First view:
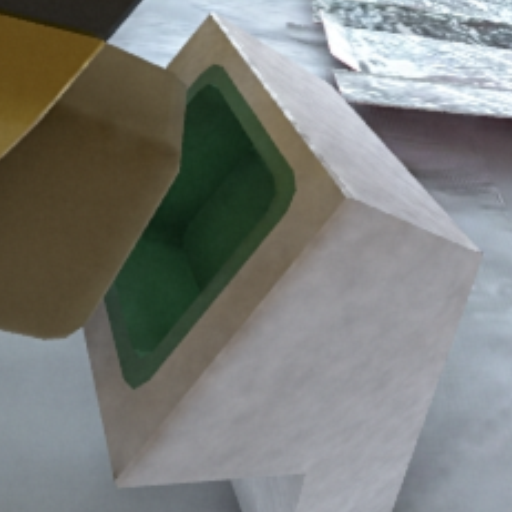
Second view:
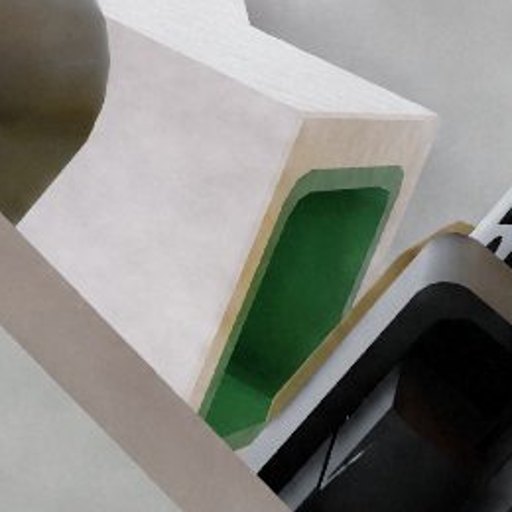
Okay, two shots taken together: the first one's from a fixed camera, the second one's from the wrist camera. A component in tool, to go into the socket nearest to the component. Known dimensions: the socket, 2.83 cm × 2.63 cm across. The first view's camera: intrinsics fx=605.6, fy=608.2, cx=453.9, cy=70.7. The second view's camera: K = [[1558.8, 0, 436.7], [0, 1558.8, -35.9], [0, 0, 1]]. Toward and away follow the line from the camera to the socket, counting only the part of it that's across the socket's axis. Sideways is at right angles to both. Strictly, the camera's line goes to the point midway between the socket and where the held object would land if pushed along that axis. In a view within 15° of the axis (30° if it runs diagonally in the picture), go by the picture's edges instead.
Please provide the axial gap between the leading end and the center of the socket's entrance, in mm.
7.0 mm

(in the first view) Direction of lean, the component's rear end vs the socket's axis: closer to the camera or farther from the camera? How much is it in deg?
Farther, 21 deg

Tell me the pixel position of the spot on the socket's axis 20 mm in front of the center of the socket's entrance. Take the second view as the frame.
(459, 394)

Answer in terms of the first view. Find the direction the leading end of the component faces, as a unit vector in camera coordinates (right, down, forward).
[0.76, 0.44, 0.47]

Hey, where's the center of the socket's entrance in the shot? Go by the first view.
(178, 204)

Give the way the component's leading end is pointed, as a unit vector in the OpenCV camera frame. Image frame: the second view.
[-0.73, -0.66, 0.19]

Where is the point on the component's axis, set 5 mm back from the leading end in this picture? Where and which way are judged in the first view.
(100, 181)

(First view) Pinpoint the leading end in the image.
(144, 197)

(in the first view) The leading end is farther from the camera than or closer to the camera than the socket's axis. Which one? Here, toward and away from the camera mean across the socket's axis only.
Closer

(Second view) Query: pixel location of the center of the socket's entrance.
(300, 308)

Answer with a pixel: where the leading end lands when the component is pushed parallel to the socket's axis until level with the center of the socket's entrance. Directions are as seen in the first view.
(193, 212)

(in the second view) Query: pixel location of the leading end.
(360, 309)

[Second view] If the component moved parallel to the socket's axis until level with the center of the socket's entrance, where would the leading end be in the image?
(306, 280)

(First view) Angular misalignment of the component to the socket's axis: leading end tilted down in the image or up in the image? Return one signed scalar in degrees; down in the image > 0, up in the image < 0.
+1

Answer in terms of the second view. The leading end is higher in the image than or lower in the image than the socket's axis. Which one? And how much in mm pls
Higher, 2.9 mm

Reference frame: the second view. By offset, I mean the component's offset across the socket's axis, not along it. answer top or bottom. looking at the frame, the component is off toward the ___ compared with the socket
top
